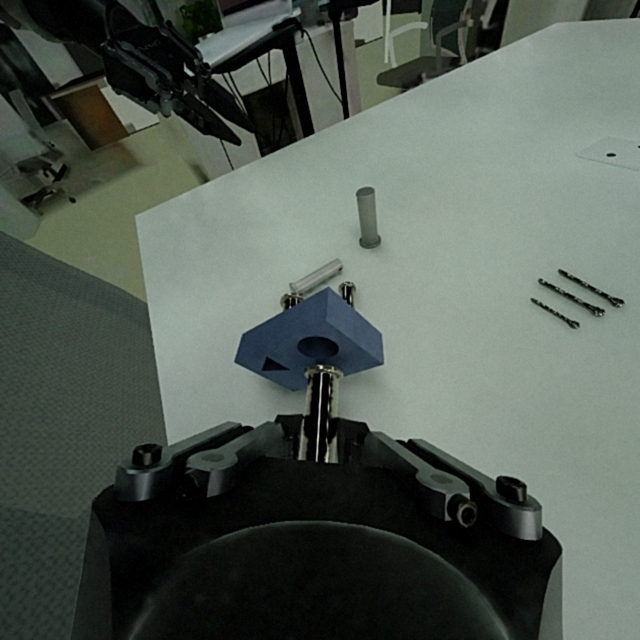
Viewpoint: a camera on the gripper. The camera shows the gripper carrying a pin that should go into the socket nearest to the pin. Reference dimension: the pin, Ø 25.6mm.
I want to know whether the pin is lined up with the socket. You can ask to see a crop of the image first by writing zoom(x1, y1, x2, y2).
zoom(230, 310, 410, 490)
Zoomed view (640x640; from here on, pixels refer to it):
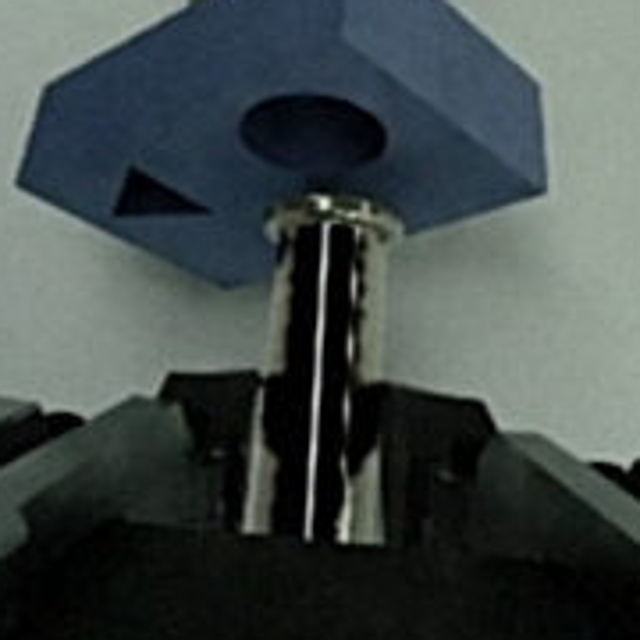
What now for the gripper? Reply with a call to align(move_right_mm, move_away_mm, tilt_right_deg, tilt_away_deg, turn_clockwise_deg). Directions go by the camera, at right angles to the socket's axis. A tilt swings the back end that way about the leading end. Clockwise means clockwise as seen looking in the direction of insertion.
align(-5.3, -12.8, 0, -8, 0)
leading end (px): (334, 217)
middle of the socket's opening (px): (312, 136)
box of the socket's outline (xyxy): [238, 94, 386, 173]
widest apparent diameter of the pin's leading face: 138 px
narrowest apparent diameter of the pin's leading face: 46 px
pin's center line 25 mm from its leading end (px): (324, 355)
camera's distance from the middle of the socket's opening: 17.9 cm
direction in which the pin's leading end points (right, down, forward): [0.08, -0.87, 0.49]
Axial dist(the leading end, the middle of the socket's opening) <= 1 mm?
no
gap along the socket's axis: 0.0092 m
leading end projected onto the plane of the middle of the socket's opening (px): (337, 173)
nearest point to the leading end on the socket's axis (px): (307, 180)
